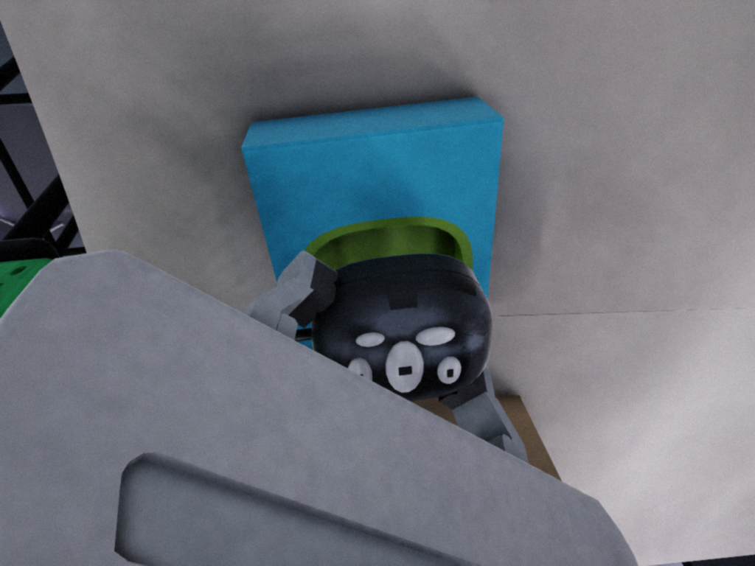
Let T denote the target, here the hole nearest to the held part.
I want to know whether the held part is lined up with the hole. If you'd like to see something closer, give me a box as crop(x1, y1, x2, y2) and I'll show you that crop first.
crop(250, 130, 580, 460)
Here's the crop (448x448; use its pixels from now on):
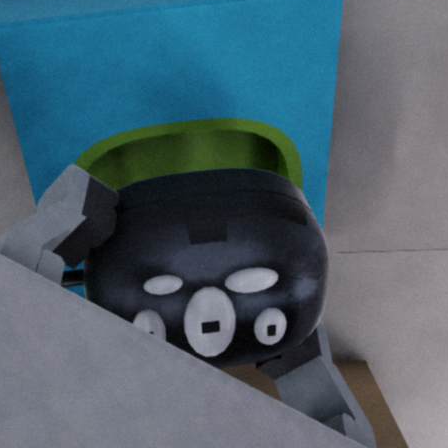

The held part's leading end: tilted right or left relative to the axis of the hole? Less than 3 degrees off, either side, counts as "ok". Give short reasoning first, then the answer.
Leading end at [198, 246]
30 mm back along its center line: [213, 316]
If it were straight, that would be at [215, 320]
The difference has a component of 1.3 px left
At about 3.89 px/mm, that's 1.3 / 3.89 = 0.3 mm
Its back end leans asin(0.3 / 30) = 1° that way, so its leading end points right
=> ok

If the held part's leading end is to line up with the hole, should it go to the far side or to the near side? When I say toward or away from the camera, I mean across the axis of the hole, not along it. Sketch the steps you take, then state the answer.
Leading end at [198, 246], hole at [186, 209]
Gap along the axis ≈ 20.7 mm
Pushed straight in, it lands at [188, 206]
Its miss has a component of 2.1 px to the near side
Scale that way ≈ 2.46 px/mm
Offset = 2.1 / 2.46 = 0.9 mm
=> Far side

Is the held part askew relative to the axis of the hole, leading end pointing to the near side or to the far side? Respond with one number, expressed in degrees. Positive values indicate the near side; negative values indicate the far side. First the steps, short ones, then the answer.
Leading end at [198, 246]
30 mm back along its center line: [213, 316]
If it were straight, that would be at [215, 320]
The difference has a component of 3.6 px to the near side
At about 2.68 px/mm, that's 3.6 / 2.68 = 1.3 mm
Its back end leans asin(1.3 / 30) = 2° that way, so its leading end points to the far side
=> -2

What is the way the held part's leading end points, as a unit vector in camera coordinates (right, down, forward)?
[-0.10, -0.55, 0.83]

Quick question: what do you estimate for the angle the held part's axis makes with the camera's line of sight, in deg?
38

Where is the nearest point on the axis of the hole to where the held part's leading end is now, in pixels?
[195, 249]

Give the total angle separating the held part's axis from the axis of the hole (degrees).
3

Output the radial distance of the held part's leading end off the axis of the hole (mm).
1.3
